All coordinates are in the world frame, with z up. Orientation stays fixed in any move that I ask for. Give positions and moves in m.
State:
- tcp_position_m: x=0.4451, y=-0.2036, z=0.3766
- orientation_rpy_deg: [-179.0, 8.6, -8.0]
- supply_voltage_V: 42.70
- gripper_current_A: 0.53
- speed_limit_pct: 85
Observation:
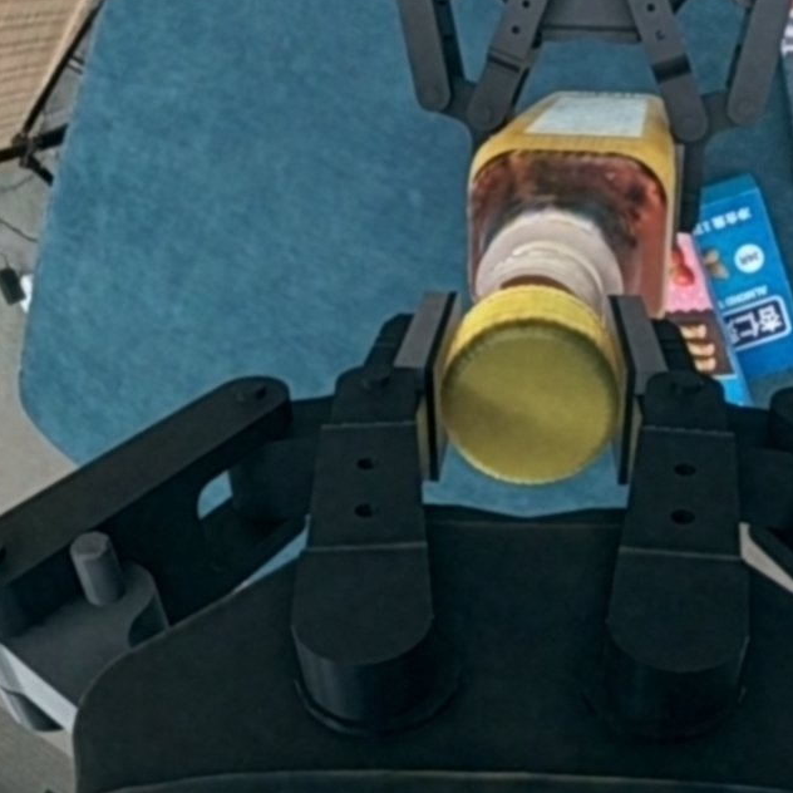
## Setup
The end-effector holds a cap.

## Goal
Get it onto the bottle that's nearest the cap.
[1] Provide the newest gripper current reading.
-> 0.53 A
